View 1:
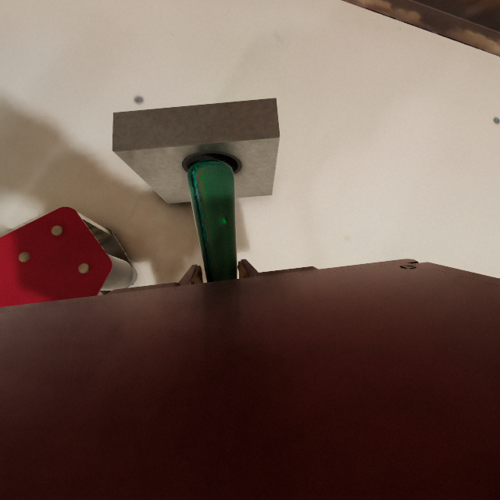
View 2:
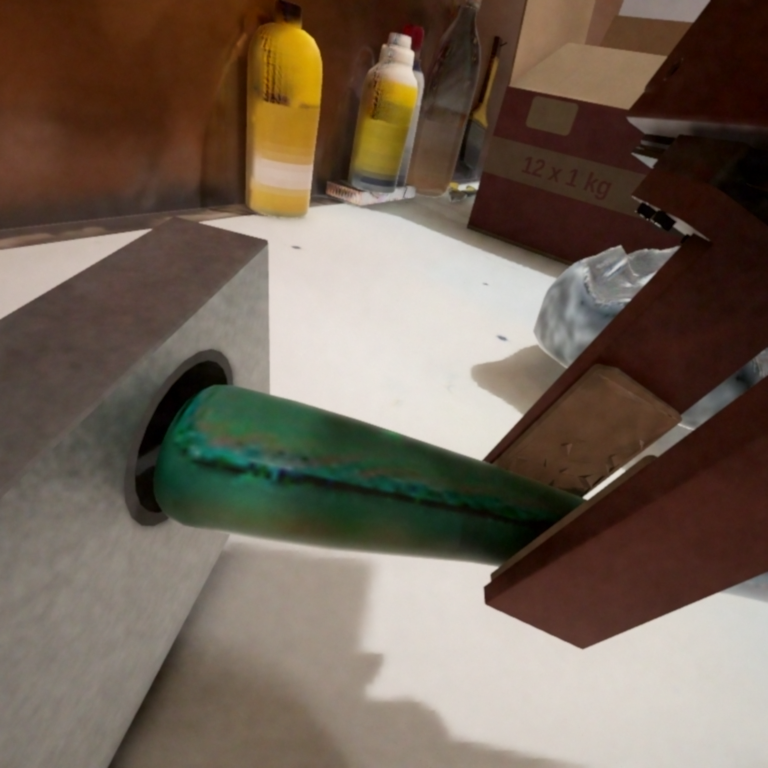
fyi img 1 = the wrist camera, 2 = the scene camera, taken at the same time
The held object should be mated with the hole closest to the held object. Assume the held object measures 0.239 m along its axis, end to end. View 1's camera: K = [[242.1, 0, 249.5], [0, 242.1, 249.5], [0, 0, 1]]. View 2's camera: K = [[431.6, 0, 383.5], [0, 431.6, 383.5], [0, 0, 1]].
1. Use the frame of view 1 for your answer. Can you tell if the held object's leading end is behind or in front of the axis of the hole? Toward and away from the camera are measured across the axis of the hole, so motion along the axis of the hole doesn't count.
Behind
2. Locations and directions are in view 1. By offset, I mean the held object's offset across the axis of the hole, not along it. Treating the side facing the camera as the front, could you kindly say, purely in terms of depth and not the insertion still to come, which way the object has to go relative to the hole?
Toward the front
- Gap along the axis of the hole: 0.0004 m
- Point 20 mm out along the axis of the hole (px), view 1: x=213, y=193
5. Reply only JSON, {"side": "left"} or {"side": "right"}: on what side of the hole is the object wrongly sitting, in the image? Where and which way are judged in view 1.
{"side": "left"}
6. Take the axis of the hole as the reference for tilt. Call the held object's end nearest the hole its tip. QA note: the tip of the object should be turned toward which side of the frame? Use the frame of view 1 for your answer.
Right
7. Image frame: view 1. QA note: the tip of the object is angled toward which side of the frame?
Left
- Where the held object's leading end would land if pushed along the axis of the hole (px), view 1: x=210, y=167
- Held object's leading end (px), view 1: x=210, y=168
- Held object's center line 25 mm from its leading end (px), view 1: x=214, y=202
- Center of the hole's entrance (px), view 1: x=212, y=166
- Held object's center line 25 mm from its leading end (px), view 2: x=300, y=471
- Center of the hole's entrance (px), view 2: x=189, y=432
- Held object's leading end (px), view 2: x=187, y=445
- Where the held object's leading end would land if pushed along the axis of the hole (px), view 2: x=185, y=445
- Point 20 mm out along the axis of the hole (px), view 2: x=277, y=457
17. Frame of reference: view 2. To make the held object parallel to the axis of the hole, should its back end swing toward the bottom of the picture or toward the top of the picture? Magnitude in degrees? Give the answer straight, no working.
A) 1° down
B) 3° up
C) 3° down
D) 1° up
C
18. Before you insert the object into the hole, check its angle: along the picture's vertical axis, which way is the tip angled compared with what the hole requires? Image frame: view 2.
Down
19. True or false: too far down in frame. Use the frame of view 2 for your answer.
True
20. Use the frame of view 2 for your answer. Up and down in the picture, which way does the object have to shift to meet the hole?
Up
